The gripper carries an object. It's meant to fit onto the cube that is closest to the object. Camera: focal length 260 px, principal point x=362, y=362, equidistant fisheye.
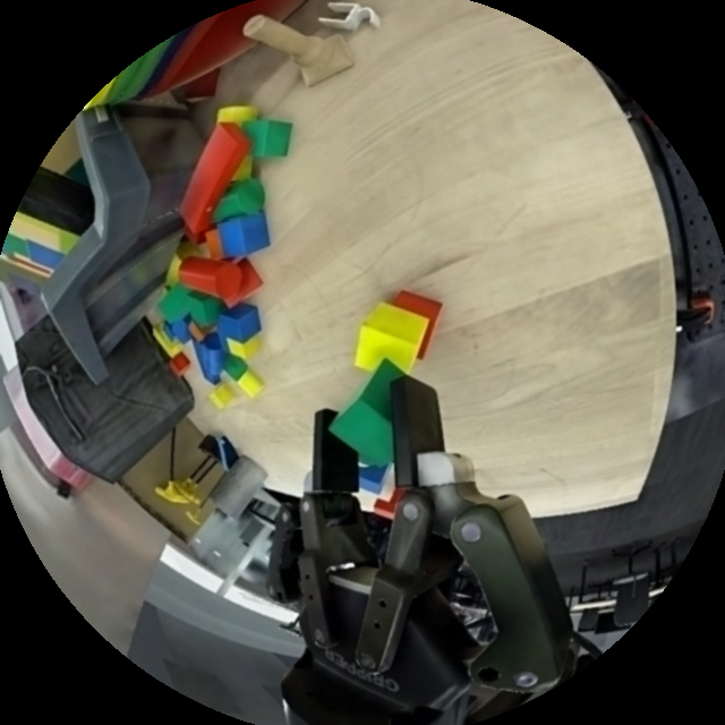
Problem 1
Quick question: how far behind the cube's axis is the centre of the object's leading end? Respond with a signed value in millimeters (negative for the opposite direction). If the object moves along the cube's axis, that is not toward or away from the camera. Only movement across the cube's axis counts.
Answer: 2
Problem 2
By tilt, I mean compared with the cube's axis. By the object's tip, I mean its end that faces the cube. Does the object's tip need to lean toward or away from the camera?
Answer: It needs to lean toward the camera.
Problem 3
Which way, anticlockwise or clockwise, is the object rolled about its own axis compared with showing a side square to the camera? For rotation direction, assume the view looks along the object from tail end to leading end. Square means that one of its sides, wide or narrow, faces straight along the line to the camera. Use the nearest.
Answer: clockwise
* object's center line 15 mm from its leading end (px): x=382, y=414
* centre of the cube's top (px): x=383, y=356
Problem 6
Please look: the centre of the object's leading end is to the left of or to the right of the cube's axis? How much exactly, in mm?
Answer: 13 mm right
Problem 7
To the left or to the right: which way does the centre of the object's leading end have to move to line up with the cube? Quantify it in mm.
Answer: 13 mm left
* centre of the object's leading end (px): x=393, y=393
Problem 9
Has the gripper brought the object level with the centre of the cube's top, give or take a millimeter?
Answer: no
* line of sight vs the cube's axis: 41°
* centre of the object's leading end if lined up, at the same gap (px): x=369, y=377
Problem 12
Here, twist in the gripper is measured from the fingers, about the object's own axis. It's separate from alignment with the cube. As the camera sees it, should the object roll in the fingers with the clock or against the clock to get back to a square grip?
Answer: with the clock
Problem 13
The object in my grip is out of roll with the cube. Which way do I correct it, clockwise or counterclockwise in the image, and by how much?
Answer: Counterclockwise, by 22°.
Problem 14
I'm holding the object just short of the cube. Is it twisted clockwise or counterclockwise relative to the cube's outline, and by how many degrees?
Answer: Clockwise, 22 degrees.
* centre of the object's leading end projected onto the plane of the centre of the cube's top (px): x=404, y=371
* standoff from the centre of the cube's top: 18 mm
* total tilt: 4°
